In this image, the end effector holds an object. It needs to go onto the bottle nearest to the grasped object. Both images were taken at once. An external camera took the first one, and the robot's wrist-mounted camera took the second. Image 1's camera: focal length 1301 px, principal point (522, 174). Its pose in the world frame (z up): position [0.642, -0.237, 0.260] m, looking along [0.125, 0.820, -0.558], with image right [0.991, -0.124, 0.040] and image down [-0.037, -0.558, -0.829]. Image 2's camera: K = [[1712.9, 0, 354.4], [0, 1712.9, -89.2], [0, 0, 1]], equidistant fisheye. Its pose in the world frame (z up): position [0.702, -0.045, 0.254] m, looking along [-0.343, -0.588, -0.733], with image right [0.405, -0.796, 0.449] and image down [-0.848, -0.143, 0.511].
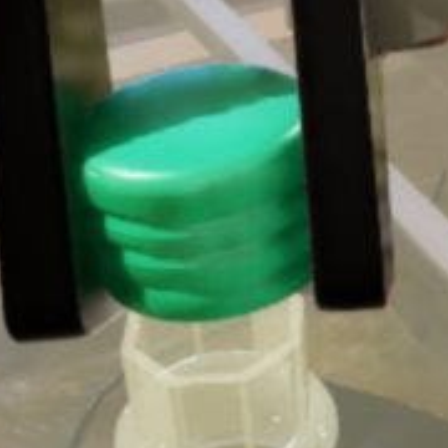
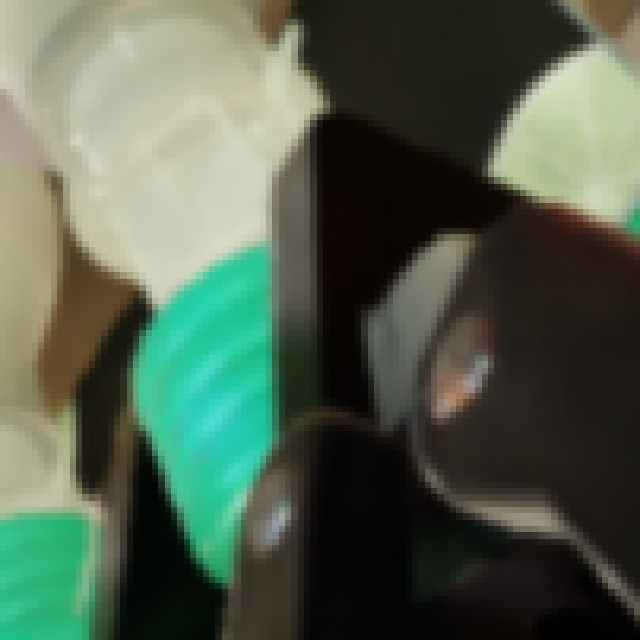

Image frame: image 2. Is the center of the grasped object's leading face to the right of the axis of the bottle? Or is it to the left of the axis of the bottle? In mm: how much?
left, 1.5 mm
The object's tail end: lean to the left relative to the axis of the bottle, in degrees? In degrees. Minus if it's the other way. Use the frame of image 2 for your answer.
+6
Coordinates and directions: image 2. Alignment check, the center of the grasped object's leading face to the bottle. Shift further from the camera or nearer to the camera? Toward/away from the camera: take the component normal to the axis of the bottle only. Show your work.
Image 2: leading end at (284, 334), bottle at (278, 291)
Image 1: leading end at (223, 254), bottle at (214, 323)
Let g be the gap along the axis, d the offset away from image 2's camera, and s the offset to the right in image 2
s ≈ -1.5 mm
In image 2 it looks 3.1 mm out along the axis: 0.78 g + 0.62 d = 3.1
In image 1 it looks 7.3 mm out along the axis: 0.77 g - 0.39 d - 0.51 s = 7.3
Solving: g = 6.7 mm, d = -3.5 mm
=> further
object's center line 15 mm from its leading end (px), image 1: (197, 135)
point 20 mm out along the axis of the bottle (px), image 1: (196, 172)
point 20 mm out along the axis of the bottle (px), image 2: (391, 464)
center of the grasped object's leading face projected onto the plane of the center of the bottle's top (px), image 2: (248, 278)
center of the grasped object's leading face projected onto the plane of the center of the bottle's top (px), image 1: (228, 302)
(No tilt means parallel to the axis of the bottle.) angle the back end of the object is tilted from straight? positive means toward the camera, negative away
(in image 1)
-4°
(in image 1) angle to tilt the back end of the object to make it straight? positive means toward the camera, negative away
+4°
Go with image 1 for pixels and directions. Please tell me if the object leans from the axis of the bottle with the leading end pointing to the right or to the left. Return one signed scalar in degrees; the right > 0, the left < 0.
+5
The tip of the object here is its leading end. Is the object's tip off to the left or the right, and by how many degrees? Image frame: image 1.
The right, 5°
